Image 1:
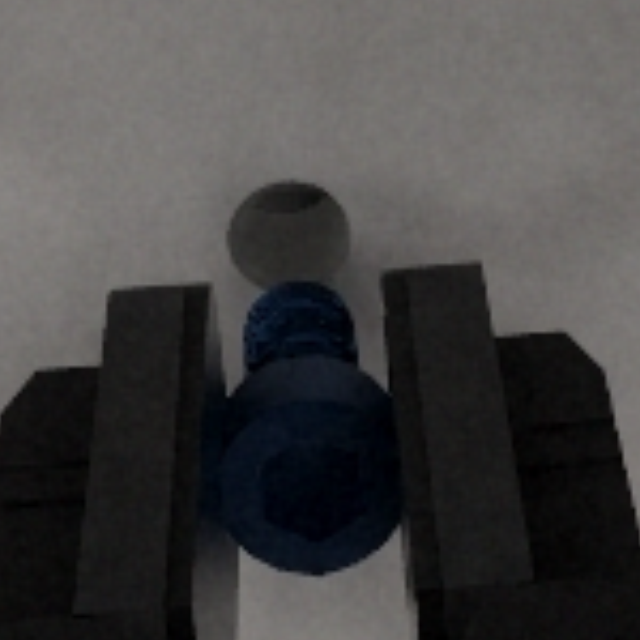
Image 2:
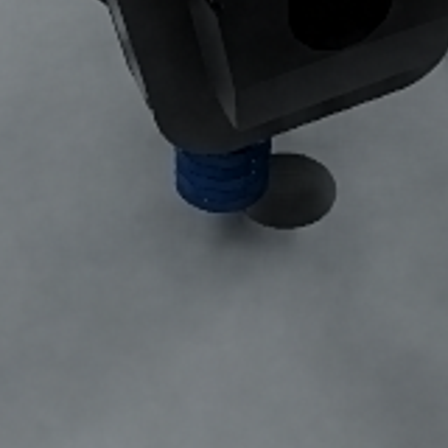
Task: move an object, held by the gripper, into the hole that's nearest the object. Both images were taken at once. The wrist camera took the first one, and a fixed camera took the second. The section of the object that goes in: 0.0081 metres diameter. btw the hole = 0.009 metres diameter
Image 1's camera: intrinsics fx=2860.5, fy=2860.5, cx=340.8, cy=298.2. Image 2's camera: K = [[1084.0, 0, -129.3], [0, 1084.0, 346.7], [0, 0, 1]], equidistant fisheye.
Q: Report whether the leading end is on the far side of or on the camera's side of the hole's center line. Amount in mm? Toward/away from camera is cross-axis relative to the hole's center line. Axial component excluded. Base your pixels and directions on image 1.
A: far side, 5.8 mm

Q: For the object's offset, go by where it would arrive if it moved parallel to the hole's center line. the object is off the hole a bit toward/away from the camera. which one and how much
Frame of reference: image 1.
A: away, 5.8 mm

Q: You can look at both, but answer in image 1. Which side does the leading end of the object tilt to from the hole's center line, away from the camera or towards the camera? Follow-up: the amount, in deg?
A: away, 5°

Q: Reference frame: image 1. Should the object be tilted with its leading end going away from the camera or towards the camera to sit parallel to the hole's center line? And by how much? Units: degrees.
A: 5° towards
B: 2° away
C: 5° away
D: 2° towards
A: A
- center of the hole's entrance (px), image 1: [289, 238]
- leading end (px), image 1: [298, 329]
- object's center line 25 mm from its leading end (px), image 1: [311, 469]
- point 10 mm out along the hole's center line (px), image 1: [294, 298]
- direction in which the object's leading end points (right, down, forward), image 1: [-0.05, -0.36, 0.93]
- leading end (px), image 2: [222, 180]
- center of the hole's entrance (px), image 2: [285, 188]
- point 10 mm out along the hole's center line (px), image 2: [282, 105]
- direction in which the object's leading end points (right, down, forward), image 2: [0.22, 0.59, 0.77]
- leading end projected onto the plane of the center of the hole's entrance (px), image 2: [224, 207]
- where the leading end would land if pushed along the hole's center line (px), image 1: [297, 308]

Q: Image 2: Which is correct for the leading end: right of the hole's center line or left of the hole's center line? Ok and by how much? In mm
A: left, 5.5 mm
